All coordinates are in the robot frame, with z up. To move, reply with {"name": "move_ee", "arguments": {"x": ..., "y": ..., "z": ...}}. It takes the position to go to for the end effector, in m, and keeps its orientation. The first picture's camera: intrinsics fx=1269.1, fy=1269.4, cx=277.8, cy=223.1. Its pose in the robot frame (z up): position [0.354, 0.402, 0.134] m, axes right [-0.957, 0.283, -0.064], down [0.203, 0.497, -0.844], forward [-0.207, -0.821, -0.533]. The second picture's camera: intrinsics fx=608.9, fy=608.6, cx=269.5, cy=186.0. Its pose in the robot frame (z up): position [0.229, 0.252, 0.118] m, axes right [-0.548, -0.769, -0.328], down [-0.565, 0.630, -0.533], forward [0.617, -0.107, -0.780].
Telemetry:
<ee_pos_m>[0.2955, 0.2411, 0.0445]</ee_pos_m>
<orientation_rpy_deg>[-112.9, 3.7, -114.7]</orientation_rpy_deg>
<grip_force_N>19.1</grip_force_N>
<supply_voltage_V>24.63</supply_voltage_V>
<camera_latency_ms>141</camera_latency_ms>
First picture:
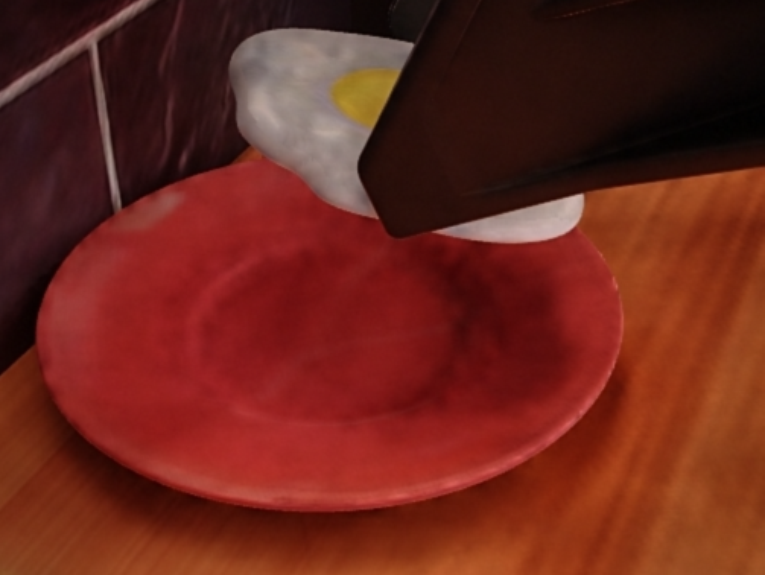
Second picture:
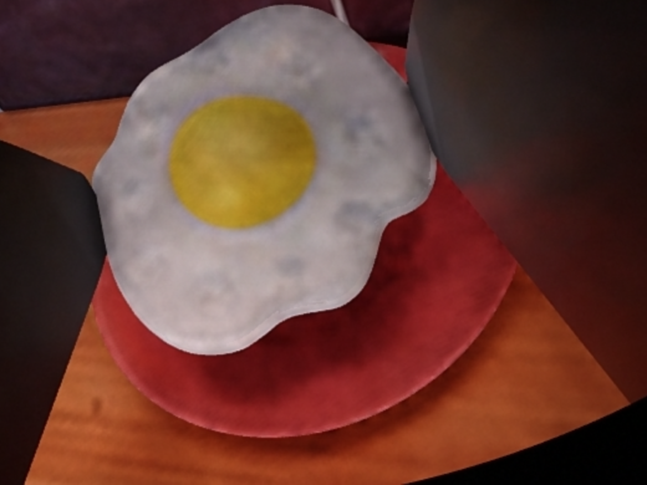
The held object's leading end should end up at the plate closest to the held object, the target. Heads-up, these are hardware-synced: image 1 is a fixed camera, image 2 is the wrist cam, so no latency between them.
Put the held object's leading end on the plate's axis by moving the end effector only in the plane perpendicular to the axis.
{"name": "move_ee", "arguments": {"x": 0.3058, "y": 0.2362, "z": 0.0445}}

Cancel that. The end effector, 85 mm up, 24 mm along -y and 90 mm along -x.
{"name": "move_ee", "arguments": {"x": 0.2055, "y": 0.2171, "z": 0.1295}}
